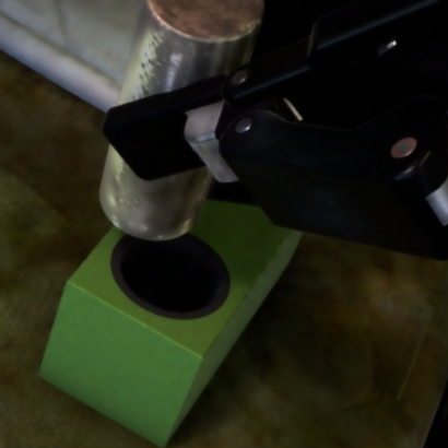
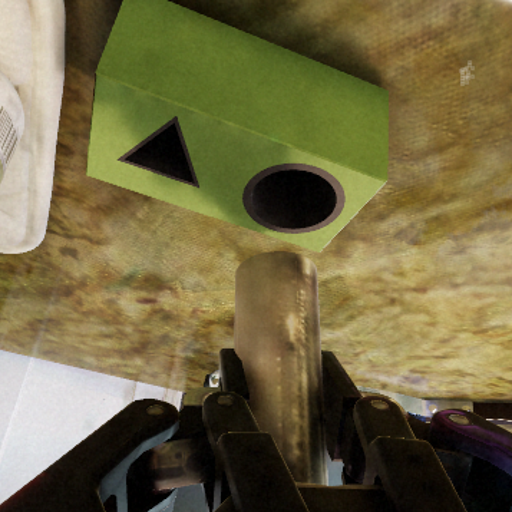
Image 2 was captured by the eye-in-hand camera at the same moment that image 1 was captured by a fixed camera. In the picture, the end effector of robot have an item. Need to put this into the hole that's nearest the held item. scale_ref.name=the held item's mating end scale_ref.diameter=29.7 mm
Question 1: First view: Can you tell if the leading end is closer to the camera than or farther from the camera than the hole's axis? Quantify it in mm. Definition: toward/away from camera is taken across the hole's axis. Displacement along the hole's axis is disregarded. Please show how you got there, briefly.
The first view: leading end at [150, 200], hole at [170, 271]
The second view: leading end at [275, 272], hole at [292, 201]
Let g be the gap along the axis, d the offset away from the first view's camera, and s the offset to the right in the first view
s ≈ -12.7 mm
In the first view it looks 17.0 mm out along the axis: 0.71 g + 0.71 d + 0.01 s = 17.0
In the second view it looks -3.2 mm across the axis (right is positive): -0.99 d + 0.15 s = -3.2
Solving: g = 22.8 mm, d = 1.3 mm
Answer: Farther, 1.3 mm
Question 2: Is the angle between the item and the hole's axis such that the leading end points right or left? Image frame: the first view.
Right
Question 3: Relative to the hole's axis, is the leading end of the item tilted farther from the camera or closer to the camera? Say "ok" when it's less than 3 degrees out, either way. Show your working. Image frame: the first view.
If it were straight, the item would be seen about 47° from end-on
It's seen about 40° from end-on
Its back end leans 47 - 40 = 7° closer to the camera, so its leading end points farther from the camera
Answer: Farther
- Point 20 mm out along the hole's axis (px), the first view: [188, 225]
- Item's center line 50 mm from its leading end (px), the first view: [182, 79]
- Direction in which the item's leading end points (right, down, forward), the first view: [-0.15, 0.56, 0.82]
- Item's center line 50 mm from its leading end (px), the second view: [278, 403]
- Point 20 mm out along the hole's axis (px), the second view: [287, 245]
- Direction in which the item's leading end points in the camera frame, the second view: [0.04, -0.93, 0.37]
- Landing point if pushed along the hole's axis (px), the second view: [281, 223]
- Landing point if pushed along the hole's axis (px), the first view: [131, 254]
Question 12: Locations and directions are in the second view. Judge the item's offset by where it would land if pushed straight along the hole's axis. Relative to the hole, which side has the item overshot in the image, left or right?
Left
